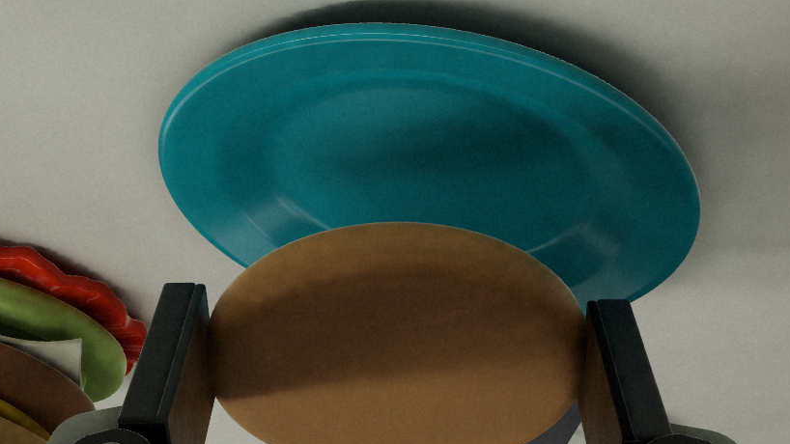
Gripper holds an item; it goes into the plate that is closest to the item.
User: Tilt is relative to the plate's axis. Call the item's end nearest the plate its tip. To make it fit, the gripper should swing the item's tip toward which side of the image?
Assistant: Right

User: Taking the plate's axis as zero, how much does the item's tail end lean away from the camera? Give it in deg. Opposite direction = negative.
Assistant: -12

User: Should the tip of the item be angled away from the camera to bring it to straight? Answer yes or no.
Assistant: no
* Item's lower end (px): (396,337)
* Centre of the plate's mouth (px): (419,212)
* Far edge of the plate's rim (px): (402,316)
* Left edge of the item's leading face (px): (213,328)
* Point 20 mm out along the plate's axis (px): (404,306)
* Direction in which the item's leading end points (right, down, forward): [0.00, -0.76, 0.66]
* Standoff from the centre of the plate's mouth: 26.2 mm
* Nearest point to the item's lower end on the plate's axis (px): (399,337)
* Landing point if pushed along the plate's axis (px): (417,211)
